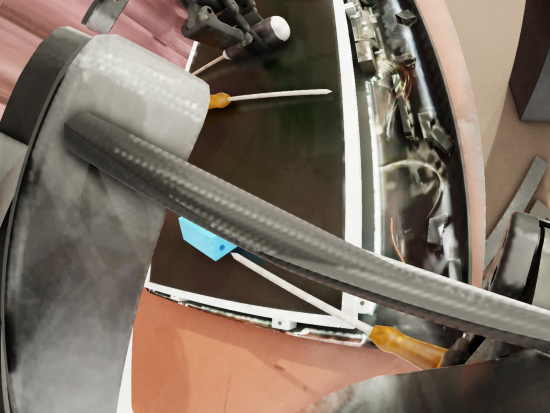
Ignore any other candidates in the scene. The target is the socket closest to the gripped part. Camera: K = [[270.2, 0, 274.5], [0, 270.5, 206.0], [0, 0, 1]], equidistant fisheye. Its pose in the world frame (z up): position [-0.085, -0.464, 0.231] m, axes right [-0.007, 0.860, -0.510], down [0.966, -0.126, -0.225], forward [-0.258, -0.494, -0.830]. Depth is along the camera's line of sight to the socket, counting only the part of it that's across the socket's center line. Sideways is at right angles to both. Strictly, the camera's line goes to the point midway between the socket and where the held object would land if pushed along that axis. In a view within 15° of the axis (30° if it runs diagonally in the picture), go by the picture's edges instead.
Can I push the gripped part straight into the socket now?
Yes. It's lined up and straight, so slide it straight in.

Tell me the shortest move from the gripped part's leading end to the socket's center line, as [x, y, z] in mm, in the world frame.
[0.4, -0.2, -0.2]

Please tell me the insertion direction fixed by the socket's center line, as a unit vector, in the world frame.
[-0.43, -0.90, 0.00]

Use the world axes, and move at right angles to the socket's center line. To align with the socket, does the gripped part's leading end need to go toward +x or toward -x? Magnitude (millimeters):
+x, 0.4 mm

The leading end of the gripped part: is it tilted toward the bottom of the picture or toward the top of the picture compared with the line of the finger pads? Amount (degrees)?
up, 1°
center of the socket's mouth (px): (222, 248)
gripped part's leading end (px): (230, 252)
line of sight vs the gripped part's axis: 51°
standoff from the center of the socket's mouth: 9.7 mm
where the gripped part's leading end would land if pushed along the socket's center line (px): (222, 247)
